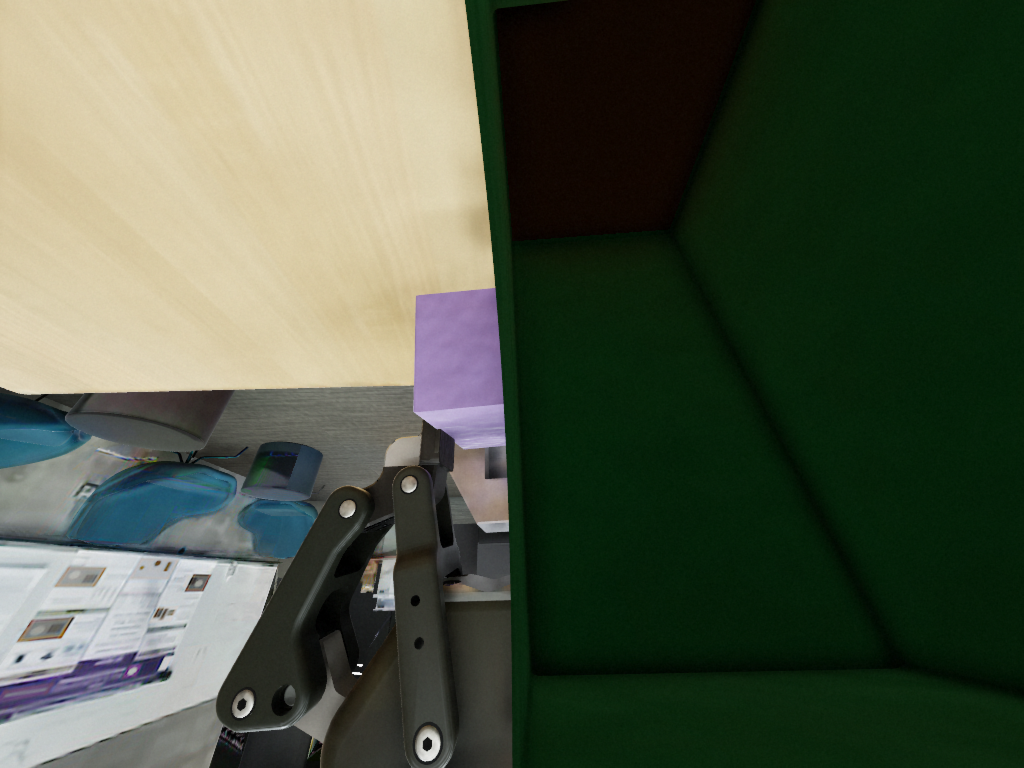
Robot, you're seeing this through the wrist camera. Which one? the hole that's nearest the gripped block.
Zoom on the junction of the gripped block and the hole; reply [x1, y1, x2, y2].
[350, 210, 640, 500]
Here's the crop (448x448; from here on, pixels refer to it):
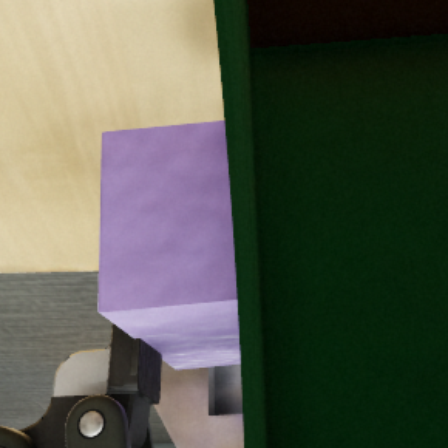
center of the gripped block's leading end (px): x=227, y=308
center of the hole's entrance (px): x=264, y=353
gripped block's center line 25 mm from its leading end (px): x=220, y=285
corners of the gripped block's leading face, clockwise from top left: x=170, y=261, x=276, y=251, x=289, y=359, x=174, y=370
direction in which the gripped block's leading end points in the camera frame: [0.03, 0.33, 0.94]
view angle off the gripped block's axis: 15°
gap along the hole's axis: 0.0078 m
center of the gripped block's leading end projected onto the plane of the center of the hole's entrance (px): x=230, y=318
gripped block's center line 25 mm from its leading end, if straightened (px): x=217, y=267
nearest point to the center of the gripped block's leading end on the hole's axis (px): x=263, y=344
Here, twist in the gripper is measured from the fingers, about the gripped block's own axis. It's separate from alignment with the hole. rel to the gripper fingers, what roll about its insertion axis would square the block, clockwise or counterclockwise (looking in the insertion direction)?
clockwise
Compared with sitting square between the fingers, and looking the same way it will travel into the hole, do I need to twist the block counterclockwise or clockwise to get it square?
clockwise
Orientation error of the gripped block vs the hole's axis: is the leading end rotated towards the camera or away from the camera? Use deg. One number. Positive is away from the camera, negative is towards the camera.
+13
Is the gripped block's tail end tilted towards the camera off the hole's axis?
yes
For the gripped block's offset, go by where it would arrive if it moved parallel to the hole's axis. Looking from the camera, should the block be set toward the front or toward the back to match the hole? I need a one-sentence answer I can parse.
It should be set toward the front.
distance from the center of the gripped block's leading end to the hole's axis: 0.0179 m
